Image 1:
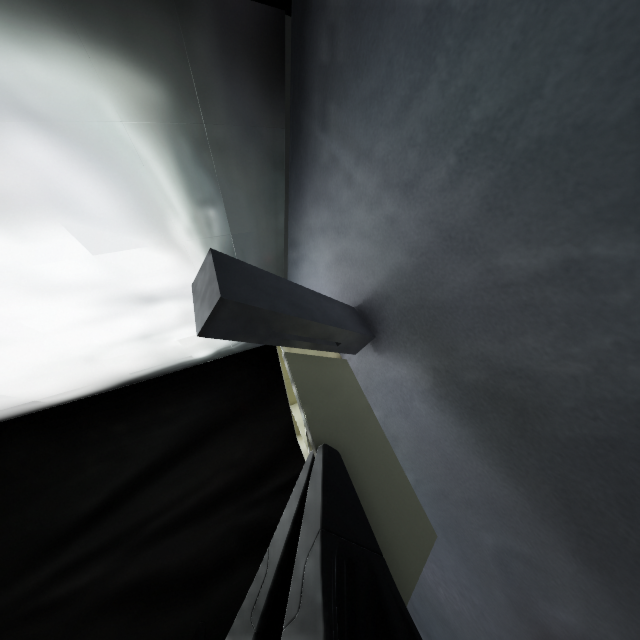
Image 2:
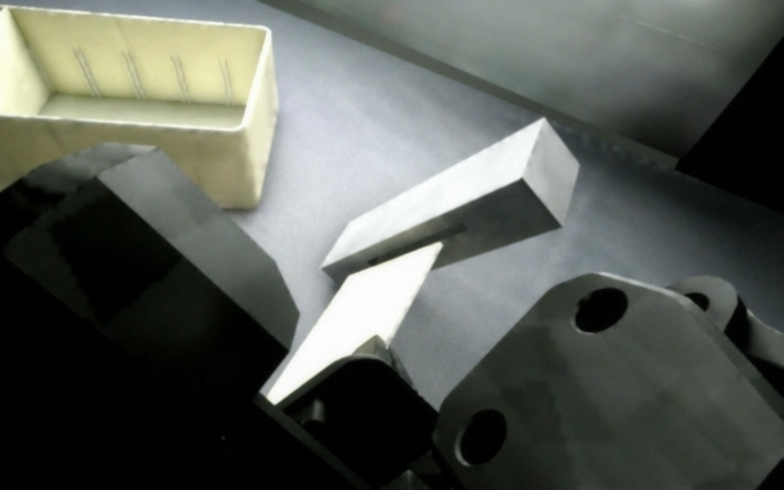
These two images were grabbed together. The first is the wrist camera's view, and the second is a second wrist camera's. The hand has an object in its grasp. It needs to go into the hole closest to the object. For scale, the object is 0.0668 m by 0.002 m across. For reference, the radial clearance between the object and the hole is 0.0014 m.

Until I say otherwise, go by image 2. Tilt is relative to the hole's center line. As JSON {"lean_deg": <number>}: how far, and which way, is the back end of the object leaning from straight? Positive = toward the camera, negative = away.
{"lean_deg": 2}

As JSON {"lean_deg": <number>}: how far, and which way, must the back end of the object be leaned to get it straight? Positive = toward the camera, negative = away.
{"lean_deg": -2}

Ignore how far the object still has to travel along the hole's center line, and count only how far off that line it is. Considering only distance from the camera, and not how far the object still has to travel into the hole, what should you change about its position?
Move it closer to the camera

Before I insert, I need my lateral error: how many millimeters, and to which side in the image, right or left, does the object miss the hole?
5.6 mm, left

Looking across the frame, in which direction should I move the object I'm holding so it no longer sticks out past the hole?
To the right.

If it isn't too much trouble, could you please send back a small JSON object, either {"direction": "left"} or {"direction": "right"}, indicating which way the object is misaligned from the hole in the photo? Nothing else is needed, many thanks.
{"direction": "left"}

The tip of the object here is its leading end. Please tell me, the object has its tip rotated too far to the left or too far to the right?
Too far to the right.

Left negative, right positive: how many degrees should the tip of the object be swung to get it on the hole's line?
-2°
